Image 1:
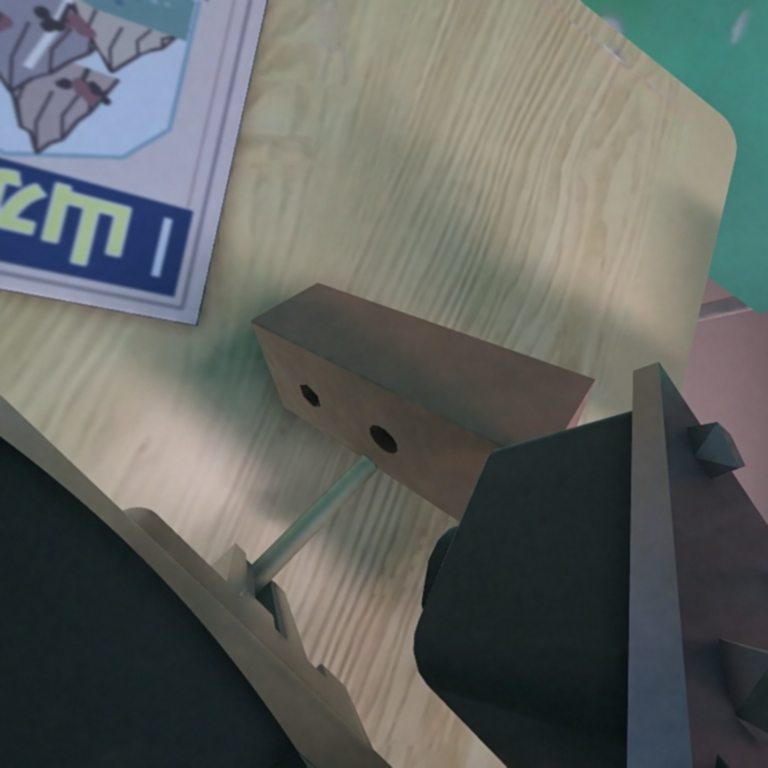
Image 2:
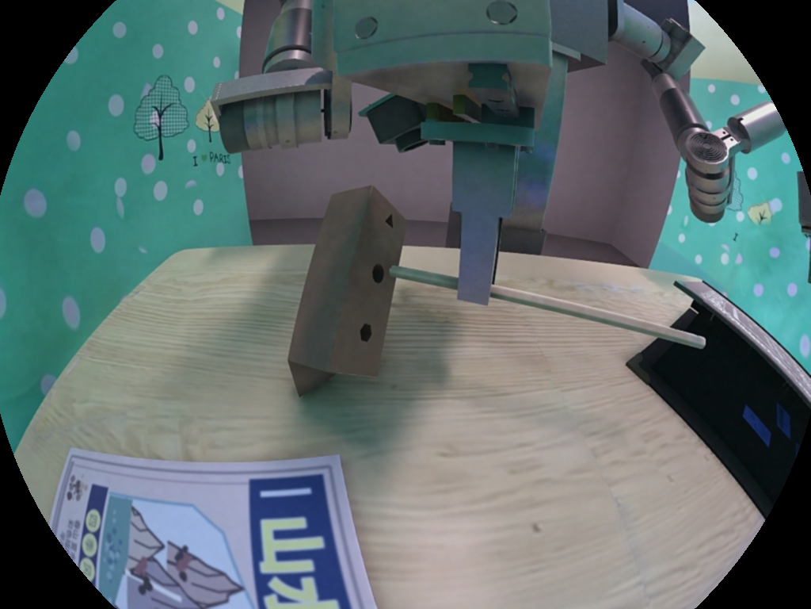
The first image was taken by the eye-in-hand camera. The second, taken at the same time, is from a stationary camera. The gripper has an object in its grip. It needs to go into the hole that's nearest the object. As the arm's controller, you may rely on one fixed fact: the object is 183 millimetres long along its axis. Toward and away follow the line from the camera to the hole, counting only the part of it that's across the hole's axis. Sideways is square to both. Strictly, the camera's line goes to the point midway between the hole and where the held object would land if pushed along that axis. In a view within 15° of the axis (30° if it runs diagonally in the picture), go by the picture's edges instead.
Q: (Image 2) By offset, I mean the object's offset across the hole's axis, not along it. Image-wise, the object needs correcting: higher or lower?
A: Lower
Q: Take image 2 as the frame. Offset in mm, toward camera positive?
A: -1.2 mm
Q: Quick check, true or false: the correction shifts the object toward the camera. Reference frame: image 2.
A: True
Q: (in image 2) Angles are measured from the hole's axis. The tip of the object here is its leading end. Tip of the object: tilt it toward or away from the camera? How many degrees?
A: Away, 8°
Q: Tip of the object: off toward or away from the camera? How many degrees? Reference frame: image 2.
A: Toward, 8°
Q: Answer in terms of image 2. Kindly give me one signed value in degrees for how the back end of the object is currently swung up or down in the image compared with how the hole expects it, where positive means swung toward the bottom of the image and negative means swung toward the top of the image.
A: +10°
